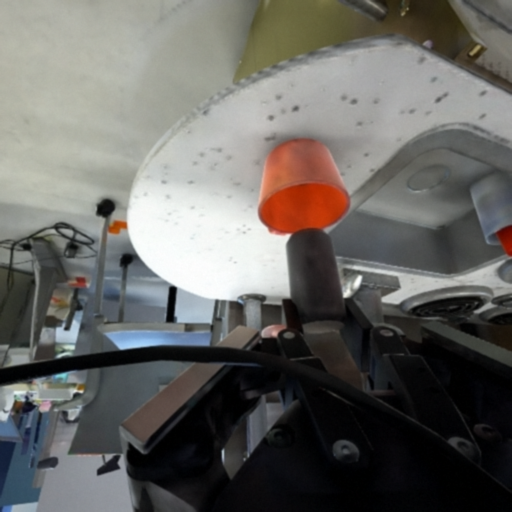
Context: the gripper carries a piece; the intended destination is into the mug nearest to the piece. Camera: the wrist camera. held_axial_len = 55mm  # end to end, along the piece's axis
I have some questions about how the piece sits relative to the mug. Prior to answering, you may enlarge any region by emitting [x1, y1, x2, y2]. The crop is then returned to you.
[200, 130, 440, 370]
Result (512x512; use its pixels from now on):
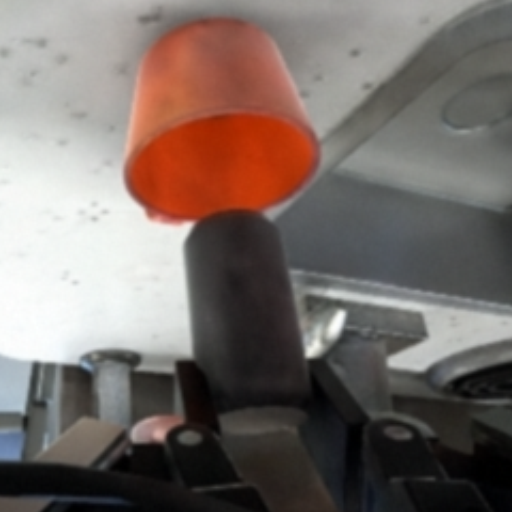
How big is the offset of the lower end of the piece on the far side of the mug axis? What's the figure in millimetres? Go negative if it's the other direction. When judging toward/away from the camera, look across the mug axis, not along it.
3
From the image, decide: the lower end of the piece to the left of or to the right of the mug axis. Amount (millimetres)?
1 mm right
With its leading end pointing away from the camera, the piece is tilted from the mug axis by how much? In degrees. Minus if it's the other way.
3.2
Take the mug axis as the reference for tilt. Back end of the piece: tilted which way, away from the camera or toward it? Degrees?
Toward the camera, 3.2°
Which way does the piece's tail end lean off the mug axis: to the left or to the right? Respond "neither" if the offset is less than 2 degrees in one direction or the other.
neither
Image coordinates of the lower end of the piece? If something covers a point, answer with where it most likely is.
(230, 232)
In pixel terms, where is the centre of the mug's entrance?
(220, 174)
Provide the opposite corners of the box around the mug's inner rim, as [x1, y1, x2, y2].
[131, 114, 313, 220]
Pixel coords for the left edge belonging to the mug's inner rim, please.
(132, 186)
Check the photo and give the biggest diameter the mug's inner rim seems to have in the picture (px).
183
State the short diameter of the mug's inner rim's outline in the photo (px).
103
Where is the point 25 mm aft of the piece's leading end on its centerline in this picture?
(241, 311)
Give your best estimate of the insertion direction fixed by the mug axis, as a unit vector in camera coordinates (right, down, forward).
[-0.03, -0.89, 0.45]
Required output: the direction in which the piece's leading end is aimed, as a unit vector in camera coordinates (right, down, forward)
[-0.03, -0.87, 0.50]
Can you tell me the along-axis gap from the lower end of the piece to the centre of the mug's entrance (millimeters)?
18
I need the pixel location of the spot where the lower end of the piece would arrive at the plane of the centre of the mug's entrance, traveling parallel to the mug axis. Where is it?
(223, 180)
